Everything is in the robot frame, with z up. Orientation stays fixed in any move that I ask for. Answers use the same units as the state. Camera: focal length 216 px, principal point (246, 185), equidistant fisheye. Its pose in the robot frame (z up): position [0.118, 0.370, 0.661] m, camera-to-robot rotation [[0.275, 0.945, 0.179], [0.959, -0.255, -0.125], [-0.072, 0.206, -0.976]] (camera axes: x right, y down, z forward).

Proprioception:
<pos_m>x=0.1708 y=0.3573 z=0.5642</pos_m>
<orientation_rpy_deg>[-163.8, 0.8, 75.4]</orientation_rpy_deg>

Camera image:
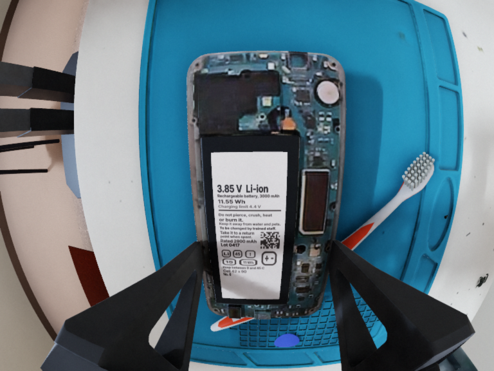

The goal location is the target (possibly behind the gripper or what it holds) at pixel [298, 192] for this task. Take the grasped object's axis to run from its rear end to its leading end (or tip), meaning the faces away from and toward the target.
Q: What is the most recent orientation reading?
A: [-163.8, 0.8, 75.4]
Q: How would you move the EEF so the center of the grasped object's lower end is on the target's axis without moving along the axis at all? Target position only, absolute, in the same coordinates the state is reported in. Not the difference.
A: x=0.1729 y=0.3756 z=0.5642
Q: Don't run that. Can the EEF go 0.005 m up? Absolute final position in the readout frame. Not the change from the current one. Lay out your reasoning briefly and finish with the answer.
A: Now at x=0.1708 y=0.3573 z=0.5642
Move by x=0.0000 y=0.0000 z=0.0050
x: 0.1708 + 0.0000 = 0.1708
y: 0.3573 + 0.0000 = 0.3573
z: 0.5642 + 0.0050 = 0.5692
Answer: x=0.1708 y=0.3573 z=0.5692
